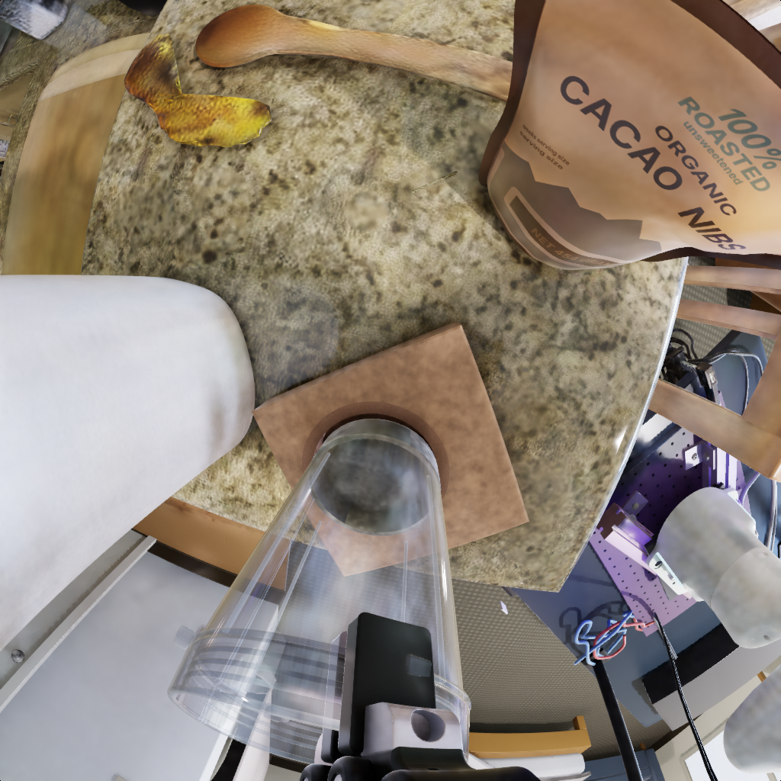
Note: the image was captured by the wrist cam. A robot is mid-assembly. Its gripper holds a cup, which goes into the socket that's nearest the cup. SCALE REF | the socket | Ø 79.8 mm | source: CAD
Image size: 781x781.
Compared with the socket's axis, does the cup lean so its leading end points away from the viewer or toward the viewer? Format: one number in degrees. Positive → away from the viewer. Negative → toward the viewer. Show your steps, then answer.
If it were straight, the cup would be seen about 27° from end-on
It's seen about 38° from end-on
Its tail end leans 38 - 27 = 11° away from the viewer, so its leading end points toward the viewer
So: -11

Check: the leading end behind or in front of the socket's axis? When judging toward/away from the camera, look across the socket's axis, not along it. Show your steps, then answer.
Leading end at [377, 467], socket at [374, 473]
Gap along the axis ≈ 9.6 mm
Pushed straight in, it lands at [379, 461]
Its miss has a component of 13.4 px toward the viewer
Scale that way ≈ 1.42 px/mm
Offset = 13.4 / 1.42 = 9.4 mm
So: in front
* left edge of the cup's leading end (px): [321, 452]
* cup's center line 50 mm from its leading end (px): [364, 528]
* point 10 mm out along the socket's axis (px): [372, 480]
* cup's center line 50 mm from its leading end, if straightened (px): [365, 512]
